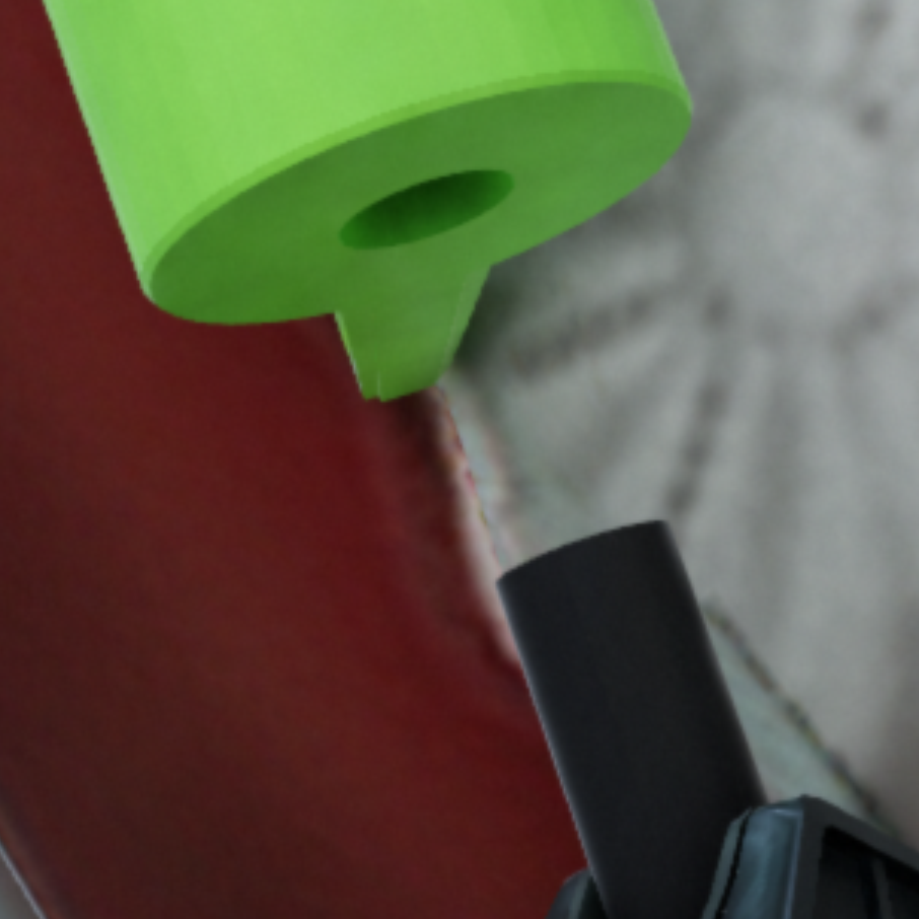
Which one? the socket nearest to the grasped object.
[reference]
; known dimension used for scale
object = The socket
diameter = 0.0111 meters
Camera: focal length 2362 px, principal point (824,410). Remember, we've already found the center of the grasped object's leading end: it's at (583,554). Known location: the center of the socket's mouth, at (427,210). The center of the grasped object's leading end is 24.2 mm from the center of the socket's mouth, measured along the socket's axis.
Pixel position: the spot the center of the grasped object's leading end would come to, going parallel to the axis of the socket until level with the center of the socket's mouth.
(437,158)
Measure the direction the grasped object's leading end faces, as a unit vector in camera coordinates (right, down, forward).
[-0.34, -0.92, 0.18]
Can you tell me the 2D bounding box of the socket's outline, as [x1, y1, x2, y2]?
[338, 169, 515, 249]
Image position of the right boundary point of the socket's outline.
(515,179)
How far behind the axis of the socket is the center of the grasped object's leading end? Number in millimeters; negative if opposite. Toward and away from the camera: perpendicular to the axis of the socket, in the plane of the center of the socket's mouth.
-8.9
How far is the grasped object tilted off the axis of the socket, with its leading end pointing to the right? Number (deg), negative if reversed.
+1
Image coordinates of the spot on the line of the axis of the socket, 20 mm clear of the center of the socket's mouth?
(539,517)
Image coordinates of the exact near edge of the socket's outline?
(417,183)
